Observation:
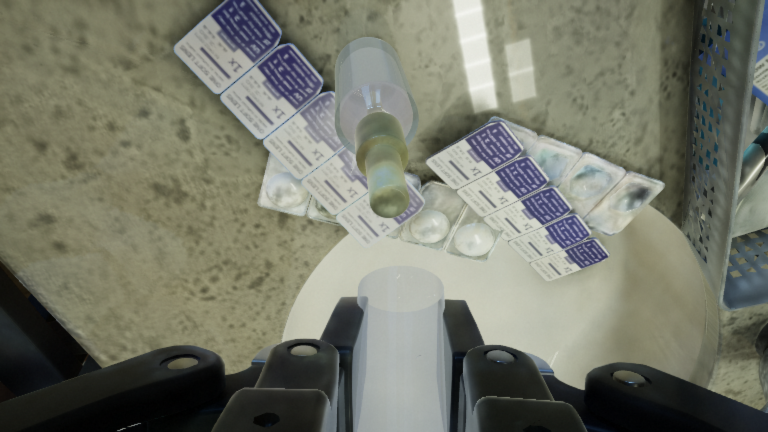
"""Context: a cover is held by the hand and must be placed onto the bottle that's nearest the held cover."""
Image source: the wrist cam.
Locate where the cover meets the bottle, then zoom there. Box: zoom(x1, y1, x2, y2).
zoom(160, 12, 580, 432)
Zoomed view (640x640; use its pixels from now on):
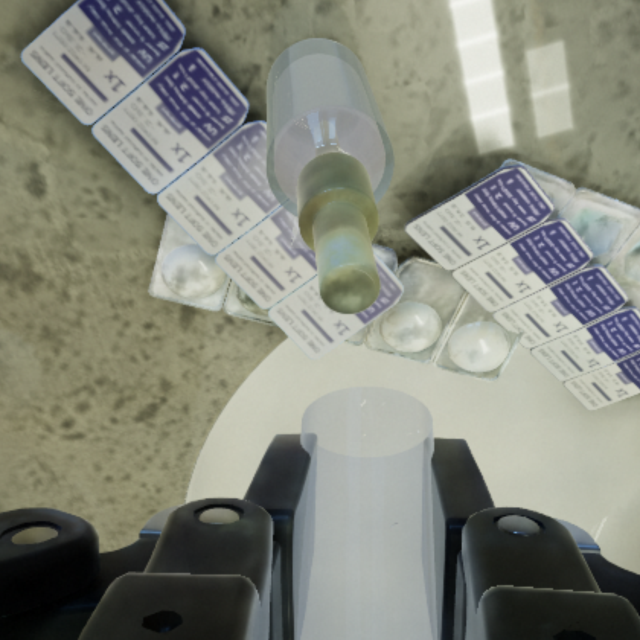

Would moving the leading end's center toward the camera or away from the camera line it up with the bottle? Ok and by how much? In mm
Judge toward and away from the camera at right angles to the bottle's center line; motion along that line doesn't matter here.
toward, 5.0 mm

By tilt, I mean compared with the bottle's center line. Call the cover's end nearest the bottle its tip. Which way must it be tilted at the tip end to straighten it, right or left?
left

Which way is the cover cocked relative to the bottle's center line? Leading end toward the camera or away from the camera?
toward
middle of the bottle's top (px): (350, 291)
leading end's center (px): (367, 423)
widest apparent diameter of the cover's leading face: 131 px
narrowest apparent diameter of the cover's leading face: 71 px
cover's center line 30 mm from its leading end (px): (366, 610)
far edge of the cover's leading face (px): (374, 457)
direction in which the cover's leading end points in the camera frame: [0.03, -0.75, 0.66]
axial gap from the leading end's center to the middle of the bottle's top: 32.6 mm
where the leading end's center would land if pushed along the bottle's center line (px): (350, 313)
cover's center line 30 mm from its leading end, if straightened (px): (389, 579)
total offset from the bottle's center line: 5.1 mm
